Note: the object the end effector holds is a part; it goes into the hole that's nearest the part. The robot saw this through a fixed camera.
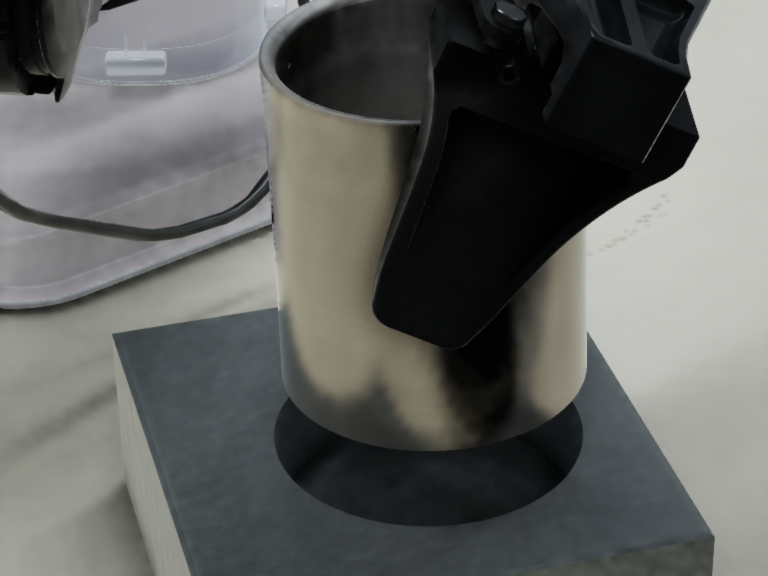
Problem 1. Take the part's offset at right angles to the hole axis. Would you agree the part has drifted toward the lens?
No

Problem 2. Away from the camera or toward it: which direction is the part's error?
Away from the camera.

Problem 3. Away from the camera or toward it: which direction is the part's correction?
Toward the camera.

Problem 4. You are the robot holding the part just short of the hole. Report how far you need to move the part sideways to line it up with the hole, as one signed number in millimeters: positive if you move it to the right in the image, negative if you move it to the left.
-1.4 mm

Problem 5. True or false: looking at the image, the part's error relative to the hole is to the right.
True

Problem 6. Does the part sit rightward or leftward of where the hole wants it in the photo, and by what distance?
Rightward, 1.4 mm
